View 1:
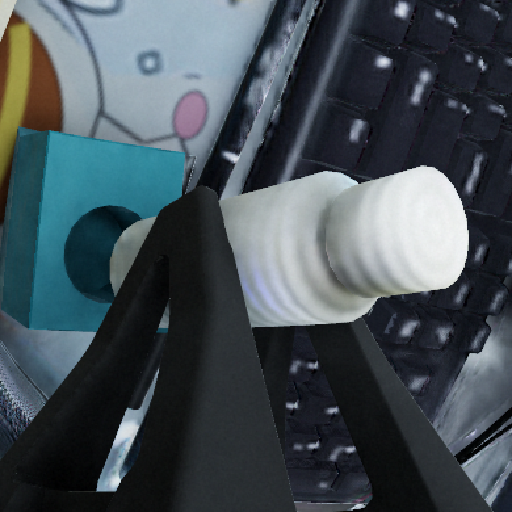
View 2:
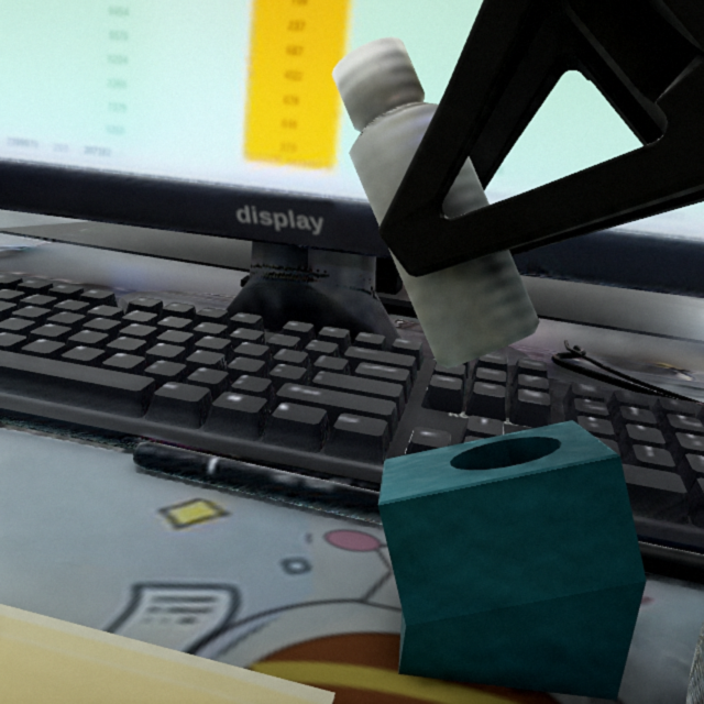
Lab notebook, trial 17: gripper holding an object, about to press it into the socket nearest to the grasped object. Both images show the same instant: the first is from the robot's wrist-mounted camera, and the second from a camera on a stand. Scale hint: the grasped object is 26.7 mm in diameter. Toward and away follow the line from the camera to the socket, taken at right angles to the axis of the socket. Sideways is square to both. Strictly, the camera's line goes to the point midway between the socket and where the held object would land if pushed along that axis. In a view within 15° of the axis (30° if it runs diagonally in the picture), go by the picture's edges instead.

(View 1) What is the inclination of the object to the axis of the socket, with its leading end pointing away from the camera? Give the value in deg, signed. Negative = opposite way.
-2.7

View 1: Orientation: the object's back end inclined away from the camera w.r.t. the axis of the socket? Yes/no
yes

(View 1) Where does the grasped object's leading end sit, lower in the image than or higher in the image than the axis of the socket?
lower

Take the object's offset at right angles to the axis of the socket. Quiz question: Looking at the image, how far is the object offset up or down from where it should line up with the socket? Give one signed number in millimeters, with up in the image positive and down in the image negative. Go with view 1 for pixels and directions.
-1.9 mm

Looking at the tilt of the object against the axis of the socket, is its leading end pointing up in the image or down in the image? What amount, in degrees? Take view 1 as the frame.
10.7° down

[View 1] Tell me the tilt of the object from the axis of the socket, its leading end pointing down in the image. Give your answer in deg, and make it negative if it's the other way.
10.7

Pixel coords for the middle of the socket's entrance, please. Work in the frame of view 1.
x=111, y=254

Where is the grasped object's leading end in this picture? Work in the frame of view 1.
x=155, y=272

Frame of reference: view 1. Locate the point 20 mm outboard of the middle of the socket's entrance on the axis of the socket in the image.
x=144, y=262

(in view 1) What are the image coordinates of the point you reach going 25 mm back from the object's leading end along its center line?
x=219, y=265

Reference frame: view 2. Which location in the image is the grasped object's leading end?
x=490, y=350

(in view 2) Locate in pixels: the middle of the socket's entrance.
x=504, y=452

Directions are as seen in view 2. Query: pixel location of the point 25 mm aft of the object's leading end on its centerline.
x=451, y=257

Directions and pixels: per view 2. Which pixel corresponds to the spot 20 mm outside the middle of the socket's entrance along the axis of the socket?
x=487, y=374

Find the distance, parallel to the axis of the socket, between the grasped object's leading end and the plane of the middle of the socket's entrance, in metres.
0.0257 m

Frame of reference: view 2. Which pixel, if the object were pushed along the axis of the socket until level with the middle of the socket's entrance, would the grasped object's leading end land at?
x=512, y=450

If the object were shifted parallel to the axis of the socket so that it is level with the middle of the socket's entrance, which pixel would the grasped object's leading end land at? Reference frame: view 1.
x=111, y=262

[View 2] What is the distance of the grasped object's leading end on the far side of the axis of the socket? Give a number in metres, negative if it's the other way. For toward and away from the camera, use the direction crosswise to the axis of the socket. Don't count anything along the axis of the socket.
0.0004
